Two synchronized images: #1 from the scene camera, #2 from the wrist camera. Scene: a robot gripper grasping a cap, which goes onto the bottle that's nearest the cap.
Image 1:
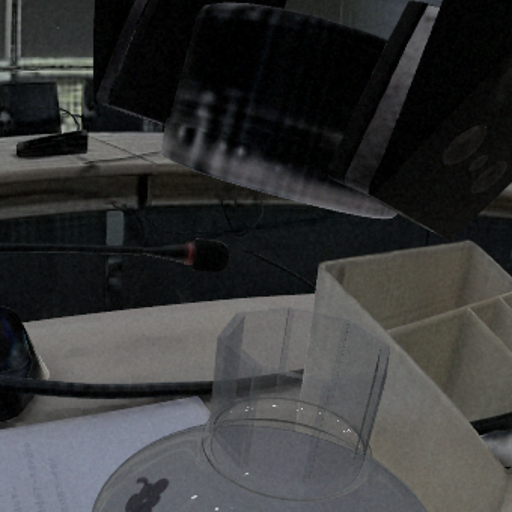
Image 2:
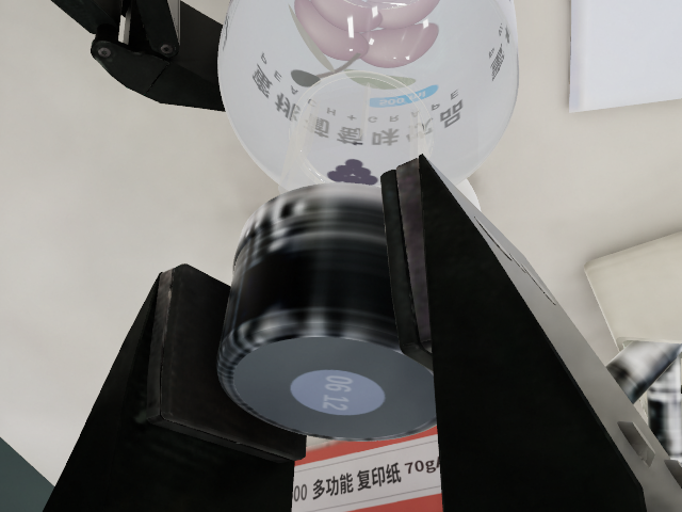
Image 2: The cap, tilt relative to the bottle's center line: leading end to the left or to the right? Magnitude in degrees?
right, 1°

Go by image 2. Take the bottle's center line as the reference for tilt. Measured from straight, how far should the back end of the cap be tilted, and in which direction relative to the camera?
8°, toward the camera

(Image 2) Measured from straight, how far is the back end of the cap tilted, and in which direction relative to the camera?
8°, away from the camera

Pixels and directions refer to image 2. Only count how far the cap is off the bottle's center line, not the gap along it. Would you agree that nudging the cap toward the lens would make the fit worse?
Yes

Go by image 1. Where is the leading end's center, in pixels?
(280,178)

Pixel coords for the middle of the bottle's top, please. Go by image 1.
(307,341)

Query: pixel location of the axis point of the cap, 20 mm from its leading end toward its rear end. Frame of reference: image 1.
(318,34)

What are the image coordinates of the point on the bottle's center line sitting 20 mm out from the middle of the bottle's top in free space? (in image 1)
(327,208)

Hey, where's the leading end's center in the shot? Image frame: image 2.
(351,262)

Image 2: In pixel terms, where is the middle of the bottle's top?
(354,198)

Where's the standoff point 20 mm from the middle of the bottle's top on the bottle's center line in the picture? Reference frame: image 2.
(346,280)

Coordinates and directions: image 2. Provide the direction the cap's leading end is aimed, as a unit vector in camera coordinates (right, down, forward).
[0.10, -0.77, 0.62]

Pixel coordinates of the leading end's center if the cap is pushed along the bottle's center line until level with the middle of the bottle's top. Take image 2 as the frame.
(360,165)

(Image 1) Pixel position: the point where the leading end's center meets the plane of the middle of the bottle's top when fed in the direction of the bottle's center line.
(260,337)

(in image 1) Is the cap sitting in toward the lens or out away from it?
in

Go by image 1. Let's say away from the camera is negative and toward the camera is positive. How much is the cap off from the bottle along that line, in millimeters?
+1.5 mm
